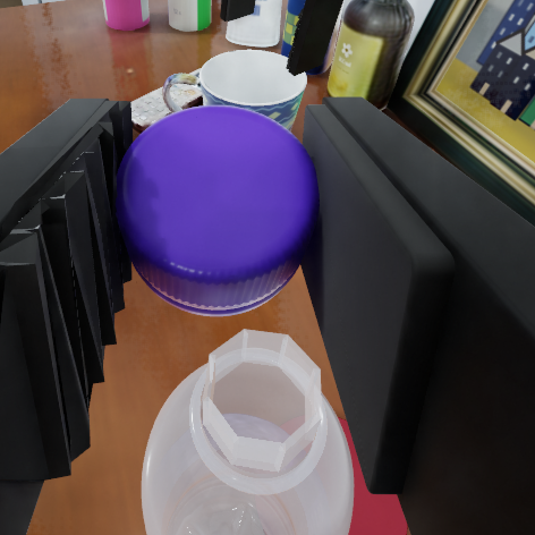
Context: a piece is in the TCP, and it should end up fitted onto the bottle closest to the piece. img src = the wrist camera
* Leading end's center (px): (215, 230)
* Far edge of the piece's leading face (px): (226, 159)
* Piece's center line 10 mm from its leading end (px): (216, 201)
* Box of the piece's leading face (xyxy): [128, 159, 303, 317]
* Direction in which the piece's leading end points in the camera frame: [0.00, 0.55, 0.84]
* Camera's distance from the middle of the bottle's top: 10.4 cm
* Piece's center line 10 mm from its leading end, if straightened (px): (216, 188)
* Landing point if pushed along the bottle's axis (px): (213, 329)
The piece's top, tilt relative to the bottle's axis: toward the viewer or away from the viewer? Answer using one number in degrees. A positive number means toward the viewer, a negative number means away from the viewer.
14.1
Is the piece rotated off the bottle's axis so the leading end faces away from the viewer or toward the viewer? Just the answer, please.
Away
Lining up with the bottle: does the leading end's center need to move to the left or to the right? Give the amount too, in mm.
11.5 mm right
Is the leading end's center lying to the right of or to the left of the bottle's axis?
Left
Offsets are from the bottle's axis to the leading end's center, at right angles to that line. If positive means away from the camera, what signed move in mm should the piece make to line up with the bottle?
-10.3 mm
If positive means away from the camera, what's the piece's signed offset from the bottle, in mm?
+10.3 mm
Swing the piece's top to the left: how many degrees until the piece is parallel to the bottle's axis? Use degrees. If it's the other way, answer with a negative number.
1.7
